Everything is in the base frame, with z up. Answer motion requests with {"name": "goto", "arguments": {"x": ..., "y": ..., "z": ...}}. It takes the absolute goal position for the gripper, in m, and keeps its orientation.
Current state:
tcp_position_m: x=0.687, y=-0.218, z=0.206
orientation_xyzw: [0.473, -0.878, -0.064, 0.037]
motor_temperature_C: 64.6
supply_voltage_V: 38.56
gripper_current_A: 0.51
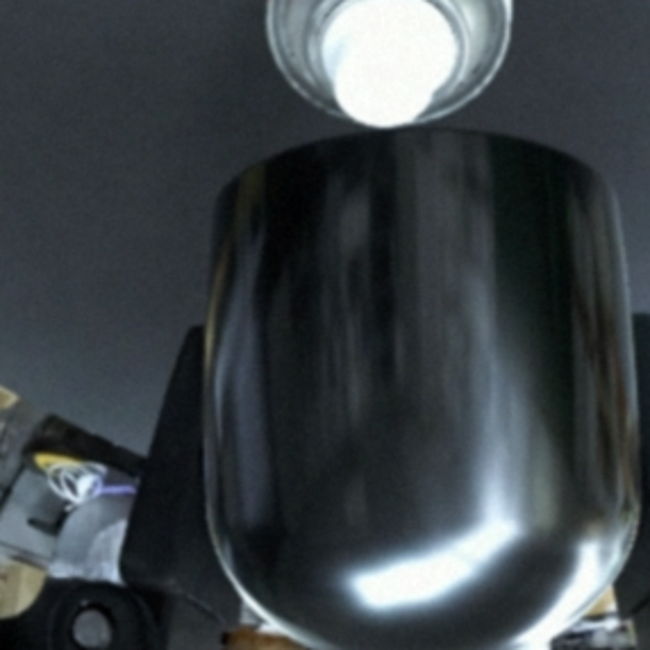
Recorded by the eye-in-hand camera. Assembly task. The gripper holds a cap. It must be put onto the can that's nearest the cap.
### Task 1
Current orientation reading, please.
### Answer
[0.473, -0.878, -0.064, 0.037]
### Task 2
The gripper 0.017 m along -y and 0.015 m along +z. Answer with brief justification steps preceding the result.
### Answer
Now at x=0.687, y=-0.218, z=0.206
Move by x=0.000, y=-0.017, z=0.015
x: 0.687 + 0.000 = 0.687
y: -0.218 - 0.017 = -0.235
z: 0.206 + 0.015 = 0.221
Final answer: {"name": "goto", "arguments": {"x": 0.687, "y": -0.235, "z": 0.221}}
